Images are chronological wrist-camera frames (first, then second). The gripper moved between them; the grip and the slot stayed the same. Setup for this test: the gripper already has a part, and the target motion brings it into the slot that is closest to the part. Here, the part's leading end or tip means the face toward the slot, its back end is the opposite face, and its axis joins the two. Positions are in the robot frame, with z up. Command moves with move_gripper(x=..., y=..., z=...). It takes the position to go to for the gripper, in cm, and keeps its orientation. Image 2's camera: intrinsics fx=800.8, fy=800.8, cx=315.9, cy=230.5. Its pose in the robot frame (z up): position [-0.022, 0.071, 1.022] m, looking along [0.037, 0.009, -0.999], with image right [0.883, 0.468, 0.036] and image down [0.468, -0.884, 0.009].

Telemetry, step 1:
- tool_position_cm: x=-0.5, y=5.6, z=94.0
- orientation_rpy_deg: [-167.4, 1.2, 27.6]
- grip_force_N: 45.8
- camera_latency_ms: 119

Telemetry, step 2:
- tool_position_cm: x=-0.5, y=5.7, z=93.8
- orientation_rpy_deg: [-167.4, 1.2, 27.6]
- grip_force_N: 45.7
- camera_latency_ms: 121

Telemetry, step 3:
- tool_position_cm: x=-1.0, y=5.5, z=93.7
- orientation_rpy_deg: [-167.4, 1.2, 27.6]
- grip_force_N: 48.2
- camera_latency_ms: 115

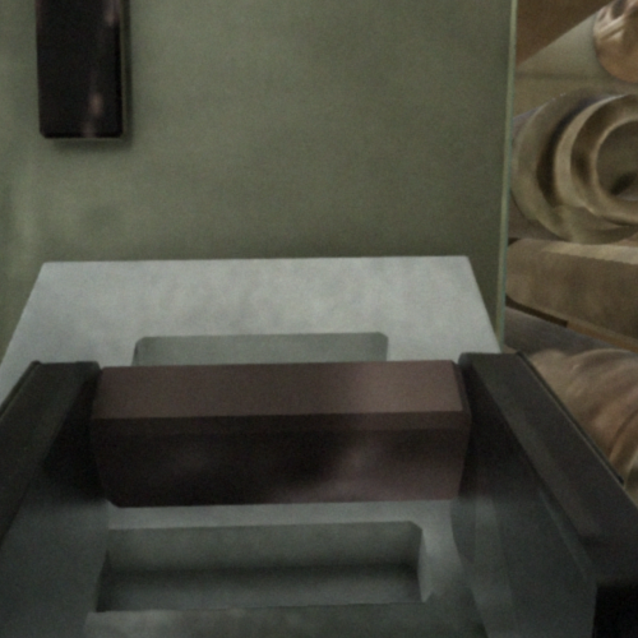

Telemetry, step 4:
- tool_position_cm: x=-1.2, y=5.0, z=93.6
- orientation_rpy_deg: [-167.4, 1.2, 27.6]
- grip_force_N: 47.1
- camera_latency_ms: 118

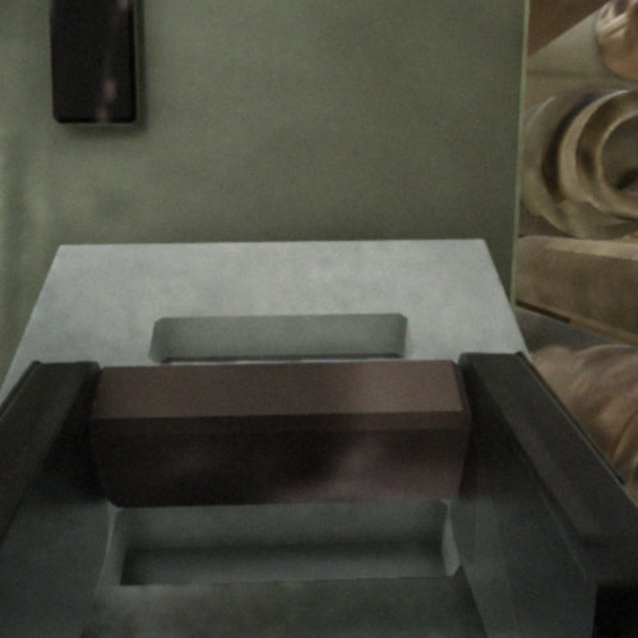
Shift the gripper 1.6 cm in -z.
move_gripper(x=-1.2, y=5.0, z=92.0)
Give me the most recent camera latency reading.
118 ms
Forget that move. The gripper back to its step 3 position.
move_gripper(x=-1.0, y=5.5, z=93.7)
